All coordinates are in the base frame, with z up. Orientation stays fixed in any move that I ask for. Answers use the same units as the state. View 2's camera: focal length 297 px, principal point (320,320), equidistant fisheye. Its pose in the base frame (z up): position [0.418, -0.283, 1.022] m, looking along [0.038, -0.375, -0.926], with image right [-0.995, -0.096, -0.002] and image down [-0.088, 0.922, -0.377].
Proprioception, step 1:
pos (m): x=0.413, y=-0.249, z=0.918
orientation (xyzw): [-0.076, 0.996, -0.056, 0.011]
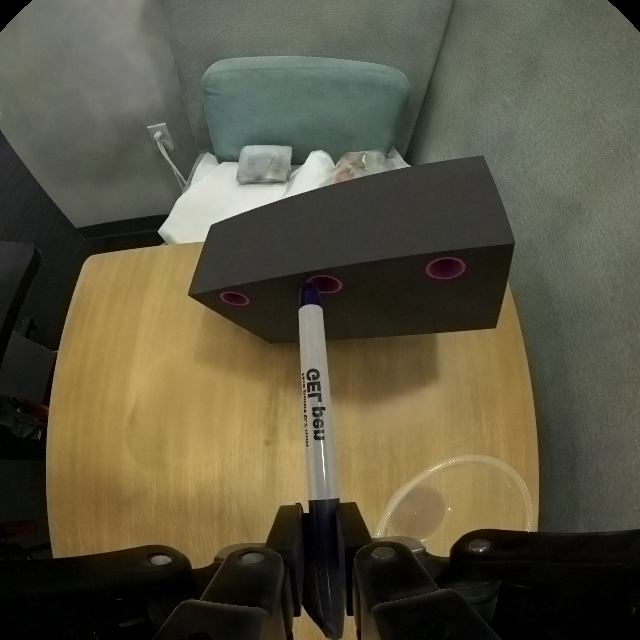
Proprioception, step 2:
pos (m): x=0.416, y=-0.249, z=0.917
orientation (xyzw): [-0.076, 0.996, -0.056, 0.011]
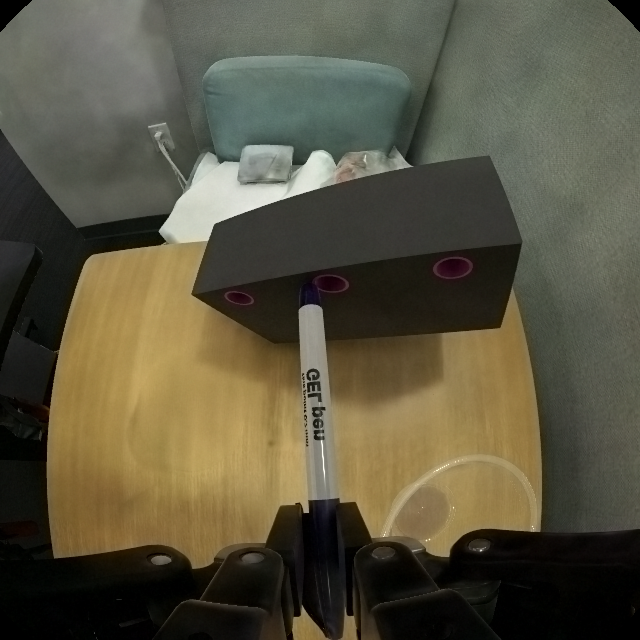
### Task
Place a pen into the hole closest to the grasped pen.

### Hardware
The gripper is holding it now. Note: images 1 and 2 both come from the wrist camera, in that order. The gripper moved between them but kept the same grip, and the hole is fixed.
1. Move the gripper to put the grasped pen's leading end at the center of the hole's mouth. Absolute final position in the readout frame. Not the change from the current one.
x=0.406, y=-0.251, z=0.917
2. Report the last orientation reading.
[-0.076, 0.996, -0.056, 0.011]
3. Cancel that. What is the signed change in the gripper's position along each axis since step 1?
x=0.003, y=0.000, z=-0.001
